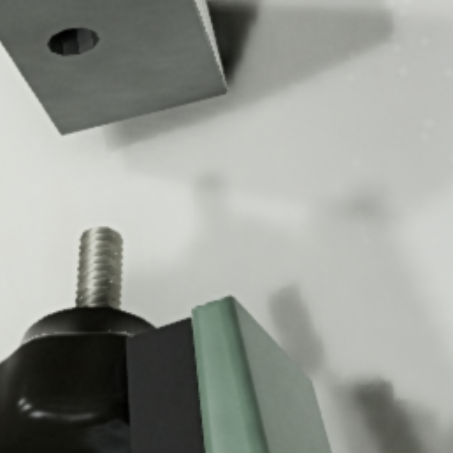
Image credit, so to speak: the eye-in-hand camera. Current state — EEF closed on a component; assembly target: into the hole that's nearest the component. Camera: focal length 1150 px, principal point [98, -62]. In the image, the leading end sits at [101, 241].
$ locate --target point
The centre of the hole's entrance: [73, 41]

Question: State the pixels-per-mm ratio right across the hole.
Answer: 6.8
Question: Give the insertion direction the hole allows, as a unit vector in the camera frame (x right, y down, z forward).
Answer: [-0.14, -0.79, 0.60]
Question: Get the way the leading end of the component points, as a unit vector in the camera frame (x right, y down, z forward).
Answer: [0.04, -0.56, 0.83]
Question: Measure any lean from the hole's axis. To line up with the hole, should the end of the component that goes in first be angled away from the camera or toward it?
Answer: toward
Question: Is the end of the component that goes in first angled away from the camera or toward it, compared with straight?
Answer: away
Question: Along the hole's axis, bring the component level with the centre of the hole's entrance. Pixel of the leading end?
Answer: [70, 40]
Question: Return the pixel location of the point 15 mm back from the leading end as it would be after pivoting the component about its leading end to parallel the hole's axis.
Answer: [119, 357]
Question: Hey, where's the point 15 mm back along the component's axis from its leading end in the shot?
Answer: [96, 339]
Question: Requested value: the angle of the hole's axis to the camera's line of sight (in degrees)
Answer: 58.2
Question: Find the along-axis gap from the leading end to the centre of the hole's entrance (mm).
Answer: 30.9
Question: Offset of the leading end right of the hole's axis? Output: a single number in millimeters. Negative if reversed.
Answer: -0.3
